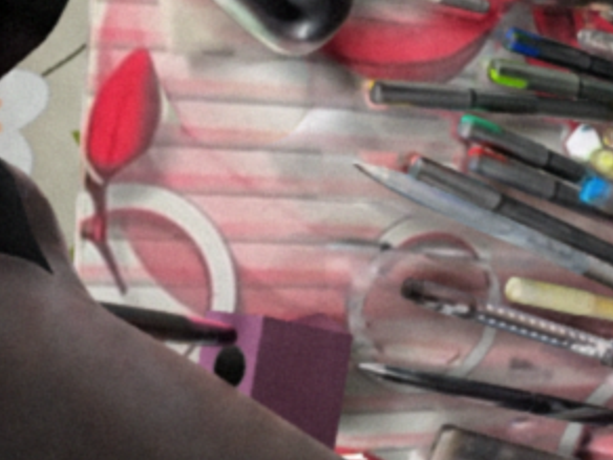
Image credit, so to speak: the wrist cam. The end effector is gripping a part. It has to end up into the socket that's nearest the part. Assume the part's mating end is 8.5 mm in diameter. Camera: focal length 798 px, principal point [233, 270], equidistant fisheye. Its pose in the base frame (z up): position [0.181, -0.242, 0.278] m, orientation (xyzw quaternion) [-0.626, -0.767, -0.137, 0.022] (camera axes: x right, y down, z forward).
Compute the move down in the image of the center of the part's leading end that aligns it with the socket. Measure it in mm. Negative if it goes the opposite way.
9.5
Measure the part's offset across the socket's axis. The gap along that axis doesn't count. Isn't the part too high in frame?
Yes
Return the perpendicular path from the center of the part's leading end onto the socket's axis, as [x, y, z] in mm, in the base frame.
[9.1, 0.4, 3.1]
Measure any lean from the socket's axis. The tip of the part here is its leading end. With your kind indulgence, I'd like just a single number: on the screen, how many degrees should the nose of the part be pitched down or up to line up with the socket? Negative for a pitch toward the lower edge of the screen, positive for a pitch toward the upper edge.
-2°
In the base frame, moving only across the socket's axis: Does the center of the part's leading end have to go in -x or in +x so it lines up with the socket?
+x
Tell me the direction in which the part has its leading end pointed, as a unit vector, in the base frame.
[0.10, 0.84, -0.54]
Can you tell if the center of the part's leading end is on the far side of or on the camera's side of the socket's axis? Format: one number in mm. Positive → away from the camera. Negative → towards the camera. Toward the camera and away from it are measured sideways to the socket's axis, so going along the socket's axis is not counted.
0.9
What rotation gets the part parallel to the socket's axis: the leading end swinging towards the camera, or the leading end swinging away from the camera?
towards
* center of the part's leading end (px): [231, 336]
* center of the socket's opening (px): [229, 367]
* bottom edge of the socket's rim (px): [225, 389]
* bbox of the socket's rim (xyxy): [214, 346, 244, 389]
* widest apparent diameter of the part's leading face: 23 px
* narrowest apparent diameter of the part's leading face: 17 px
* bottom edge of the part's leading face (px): [229, 348]
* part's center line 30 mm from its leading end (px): [159, 326]
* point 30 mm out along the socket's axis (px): [153, 355]
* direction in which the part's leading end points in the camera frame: [0.67, 0.15, 0.73]
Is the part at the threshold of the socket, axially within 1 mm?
yes
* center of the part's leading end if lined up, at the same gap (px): [228, 367]
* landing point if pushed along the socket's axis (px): [232, 336]
